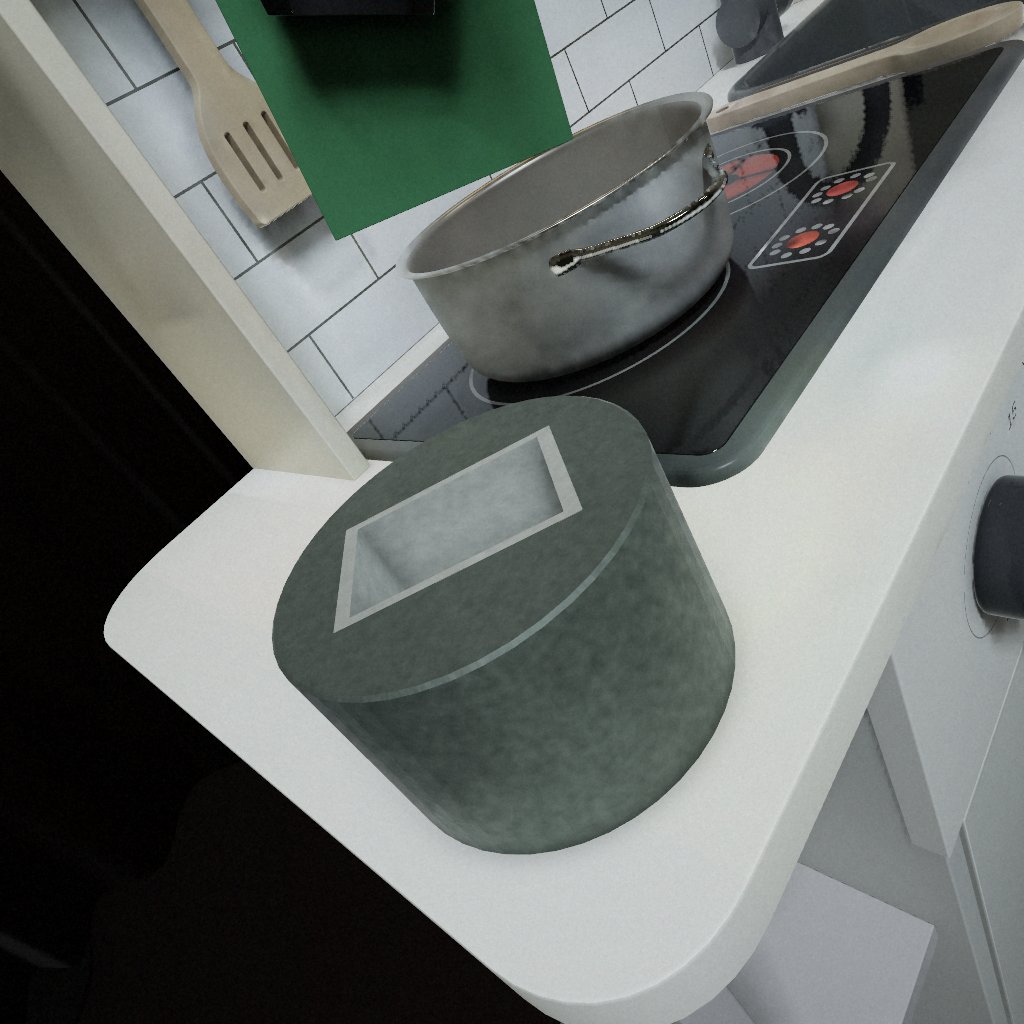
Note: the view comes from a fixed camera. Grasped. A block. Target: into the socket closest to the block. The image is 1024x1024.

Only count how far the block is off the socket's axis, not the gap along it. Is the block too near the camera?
No
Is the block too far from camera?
Yes
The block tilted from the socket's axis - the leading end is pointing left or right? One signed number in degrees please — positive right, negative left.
-6
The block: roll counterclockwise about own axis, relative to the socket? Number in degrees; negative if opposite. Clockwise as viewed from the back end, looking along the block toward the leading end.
-2
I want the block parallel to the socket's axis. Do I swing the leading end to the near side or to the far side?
near side
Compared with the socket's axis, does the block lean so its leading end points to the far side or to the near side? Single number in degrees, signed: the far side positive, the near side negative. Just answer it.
3
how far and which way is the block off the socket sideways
29.9 mm right
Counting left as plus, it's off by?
-29.9 mm
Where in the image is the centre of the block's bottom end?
[448, 176]
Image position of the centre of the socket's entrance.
[449, 521]
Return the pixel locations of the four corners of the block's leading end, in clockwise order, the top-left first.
[348, 206], [546, 120], [574, 139], [335, 241]
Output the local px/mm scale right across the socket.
5.6
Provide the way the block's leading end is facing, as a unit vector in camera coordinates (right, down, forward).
[0.35, 0.75, 0.56]
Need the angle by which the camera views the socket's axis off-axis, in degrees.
61°
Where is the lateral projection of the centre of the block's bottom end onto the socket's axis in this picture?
[291, 291]
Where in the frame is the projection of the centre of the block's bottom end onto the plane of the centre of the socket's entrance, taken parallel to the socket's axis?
[564, 403]
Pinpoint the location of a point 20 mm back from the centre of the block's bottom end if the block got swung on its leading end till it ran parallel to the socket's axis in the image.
[382, 46]
